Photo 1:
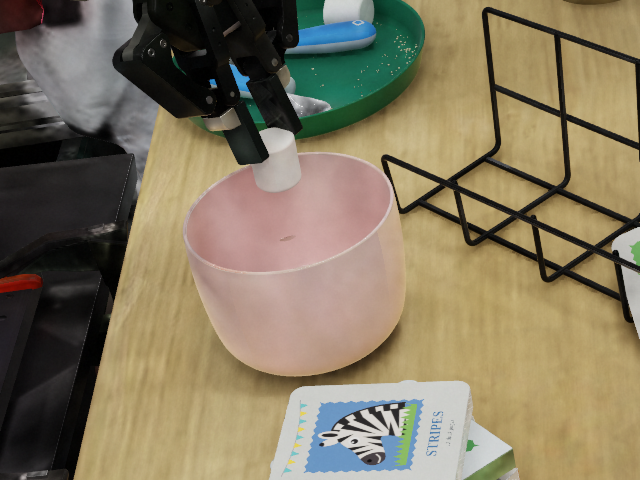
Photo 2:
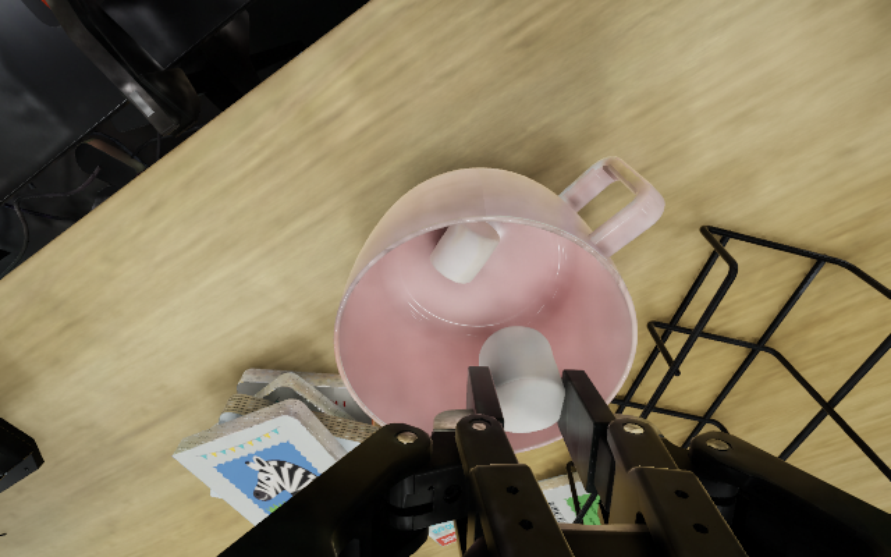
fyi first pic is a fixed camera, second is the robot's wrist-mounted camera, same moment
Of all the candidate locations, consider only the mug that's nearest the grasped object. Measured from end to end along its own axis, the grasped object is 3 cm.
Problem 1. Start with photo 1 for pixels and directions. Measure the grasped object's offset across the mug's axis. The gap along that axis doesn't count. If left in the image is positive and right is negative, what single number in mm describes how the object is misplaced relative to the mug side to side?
+1.2 mm
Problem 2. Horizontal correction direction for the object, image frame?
right
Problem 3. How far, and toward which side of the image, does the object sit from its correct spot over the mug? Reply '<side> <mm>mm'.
left 1.2mm
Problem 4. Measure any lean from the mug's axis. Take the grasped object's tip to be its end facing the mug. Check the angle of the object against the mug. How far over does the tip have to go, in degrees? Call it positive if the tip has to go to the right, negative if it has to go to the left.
+2°
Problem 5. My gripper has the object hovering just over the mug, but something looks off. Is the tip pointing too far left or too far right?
Too far left.
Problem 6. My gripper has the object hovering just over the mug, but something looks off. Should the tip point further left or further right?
Further right.
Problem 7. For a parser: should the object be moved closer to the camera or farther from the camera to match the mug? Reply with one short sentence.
It should be moved closer to the camera.
